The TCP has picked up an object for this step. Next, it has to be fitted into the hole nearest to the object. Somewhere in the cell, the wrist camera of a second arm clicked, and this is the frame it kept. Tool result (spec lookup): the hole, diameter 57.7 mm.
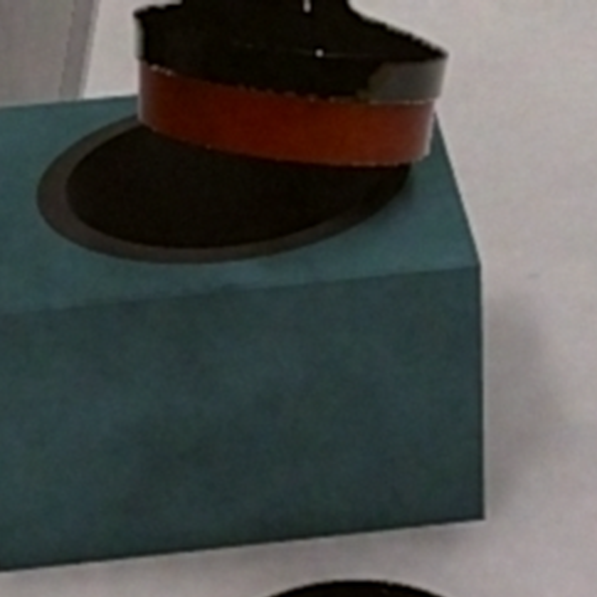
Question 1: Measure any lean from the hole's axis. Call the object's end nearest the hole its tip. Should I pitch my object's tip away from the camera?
Yes.
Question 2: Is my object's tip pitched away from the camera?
No.
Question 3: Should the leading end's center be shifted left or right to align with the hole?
Left
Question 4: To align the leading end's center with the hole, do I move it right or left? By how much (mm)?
Left, 11 mm
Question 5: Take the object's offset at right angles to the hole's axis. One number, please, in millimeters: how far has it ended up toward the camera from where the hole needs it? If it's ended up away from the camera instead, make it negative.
+10 mm
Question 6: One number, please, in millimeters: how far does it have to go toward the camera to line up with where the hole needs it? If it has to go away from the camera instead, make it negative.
-10 mm
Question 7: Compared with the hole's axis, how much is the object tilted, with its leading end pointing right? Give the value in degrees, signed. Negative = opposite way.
-12
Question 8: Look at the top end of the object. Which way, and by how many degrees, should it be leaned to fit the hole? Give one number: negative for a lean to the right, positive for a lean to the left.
+12°
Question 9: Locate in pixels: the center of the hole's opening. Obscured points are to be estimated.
[224, 170]
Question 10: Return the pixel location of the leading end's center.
[285, 131]
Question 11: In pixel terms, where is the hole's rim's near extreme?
[231, 246]
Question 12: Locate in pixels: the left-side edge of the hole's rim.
[64, 188]
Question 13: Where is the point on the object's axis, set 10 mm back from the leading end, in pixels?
[290, 69]
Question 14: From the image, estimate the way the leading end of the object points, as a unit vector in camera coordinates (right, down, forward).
[-0.13, 0.86, 0.49]
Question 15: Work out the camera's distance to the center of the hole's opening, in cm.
25.8 cm
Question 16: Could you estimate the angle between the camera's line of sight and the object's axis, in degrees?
80 degrees
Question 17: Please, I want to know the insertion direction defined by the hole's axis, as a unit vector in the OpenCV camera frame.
[0.05, 0.72, 0.69]
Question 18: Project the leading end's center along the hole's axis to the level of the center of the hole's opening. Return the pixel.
[291, 188]
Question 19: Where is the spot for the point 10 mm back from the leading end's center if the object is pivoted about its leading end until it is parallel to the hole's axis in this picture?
[278, 72]
